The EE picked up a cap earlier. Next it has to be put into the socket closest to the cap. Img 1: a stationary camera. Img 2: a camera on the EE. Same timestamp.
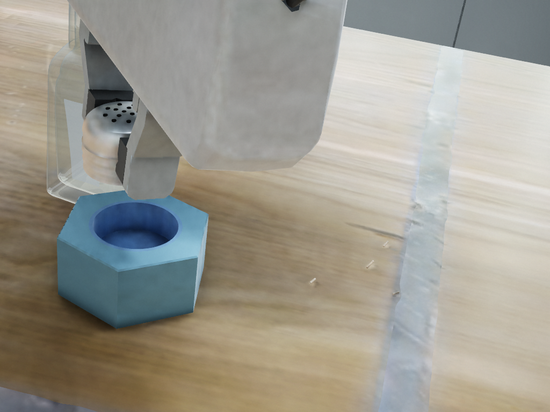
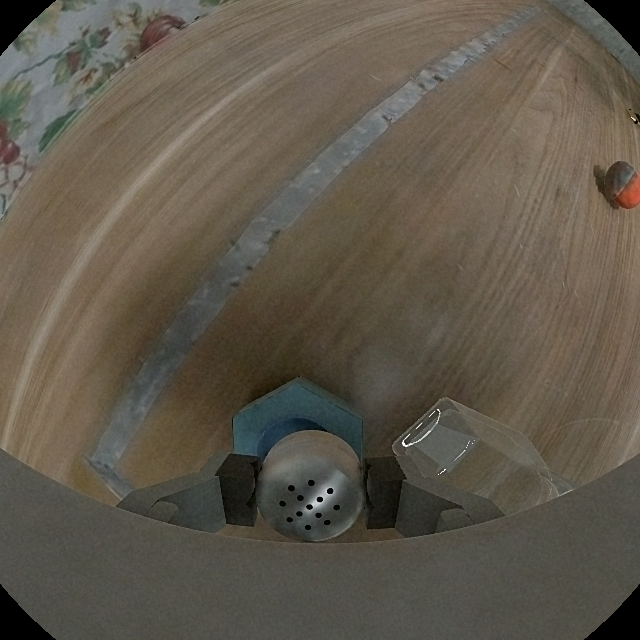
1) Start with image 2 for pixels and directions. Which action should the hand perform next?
Tilt the cap's tail end 4° to the far side, pivoting on its leading end. Move the cap 0.0065 m left and 0.0033 m to the far side. Then slide it straight in.
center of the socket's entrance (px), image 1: (136, 224)
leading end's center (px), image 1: (126, 163)
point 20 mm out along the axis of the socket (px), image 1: (137, 181)
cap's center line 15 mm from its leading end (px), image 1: (124, 129)
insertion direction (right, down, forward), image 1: [-0.12, 0.85, 0.52]
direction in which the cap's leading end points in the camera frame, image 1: [-0.07, 0.83, 0.55]
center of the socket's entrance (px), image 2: (296, 455)
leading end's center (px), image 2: (312, 476)
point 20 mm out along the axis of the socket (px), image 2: (292, 476)
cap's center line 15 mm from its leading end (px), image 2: (310, 495)
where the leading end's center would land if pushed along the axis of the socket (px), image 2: (313, 450)
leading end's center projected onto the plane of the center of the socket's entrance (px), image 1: (124, 216)

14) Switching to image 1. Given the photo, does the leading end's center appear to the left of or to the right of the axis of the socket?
left

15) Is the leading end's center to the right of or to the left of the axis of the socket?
left
